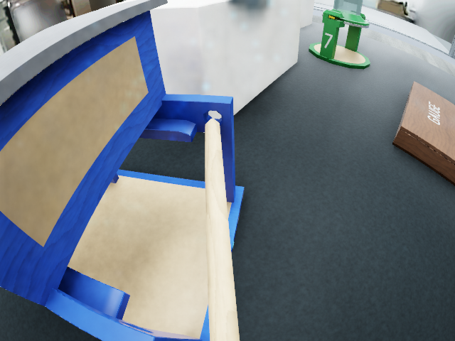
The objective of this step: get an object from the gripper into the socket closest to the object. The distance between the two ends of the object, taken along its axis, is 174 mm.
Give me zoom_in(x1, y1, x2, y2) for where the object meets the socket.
zoom_in(150, 90, 250, 190)
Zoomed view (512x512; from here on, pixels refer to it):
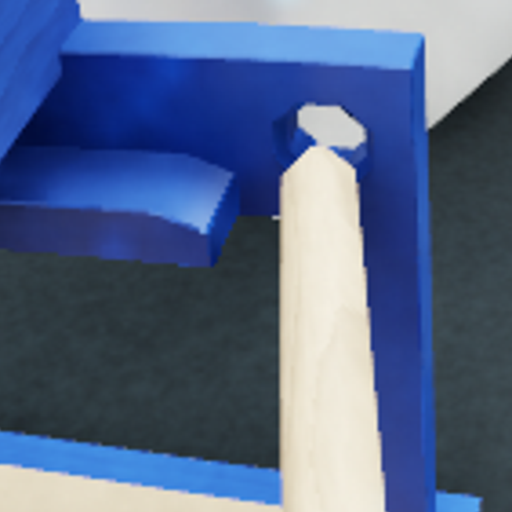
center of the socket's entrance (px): (322, 145)
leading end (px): (318, 157)
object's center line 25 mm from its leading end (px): (323, 290)
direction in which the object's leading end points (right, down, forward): [-0.07, -0.68, 0.73]
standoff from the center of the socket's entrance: 2 mm
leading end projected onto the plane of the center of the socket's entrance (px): (322, 147)
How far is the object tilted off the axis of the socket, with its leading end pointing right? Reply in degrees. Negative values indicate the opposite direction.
-12
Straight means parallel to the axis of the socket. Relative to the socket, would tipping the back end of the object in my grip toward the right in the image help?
No
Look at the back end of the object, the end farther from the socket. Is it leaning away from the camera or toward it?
Toward it
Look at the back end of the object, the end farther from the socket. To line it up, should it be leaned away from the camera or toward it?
Away
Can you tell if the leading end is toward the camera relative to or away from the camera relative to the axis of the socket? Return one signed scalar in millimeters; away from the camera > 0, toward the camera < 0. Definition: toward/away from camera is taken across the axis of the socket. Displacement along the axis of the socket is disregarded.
0
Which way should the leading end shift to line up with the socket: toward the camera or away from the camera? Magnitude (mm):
0 mm
